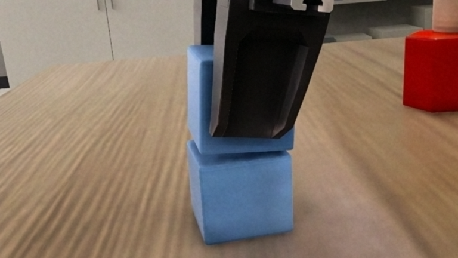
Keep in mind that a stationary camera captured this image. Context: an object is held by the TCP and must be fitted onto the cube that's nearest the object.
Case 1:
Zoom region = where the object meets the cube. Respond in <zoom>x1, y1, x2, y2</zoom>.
<zoom>150, 20, 370, 240</zoom>
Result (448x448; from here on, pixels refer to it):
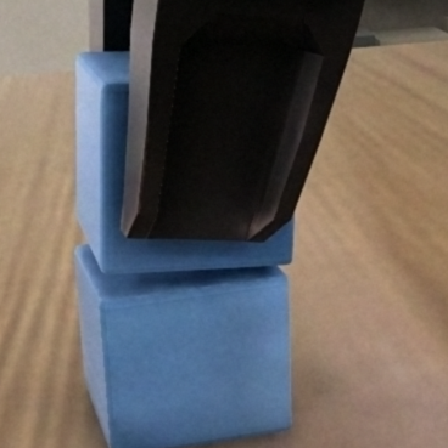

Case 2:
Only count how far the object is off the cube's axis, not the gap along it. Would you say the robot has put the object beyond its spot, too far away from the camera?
No

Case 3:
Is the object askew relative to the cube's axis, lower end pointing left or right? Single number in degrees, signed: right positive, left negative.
-5
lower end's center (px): (177, 239)
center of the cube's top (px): (174, 257)
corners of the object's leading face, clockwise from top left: (74, 217), (239, 210), (295, 265), (102, 275)
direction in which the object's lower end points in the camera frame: [-0.02, 0.96, 0.28]
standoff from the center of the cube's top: 0.35 cm
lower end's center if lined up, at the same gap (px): (172, 236)
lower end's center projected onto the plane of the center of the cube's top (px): (179, 260)
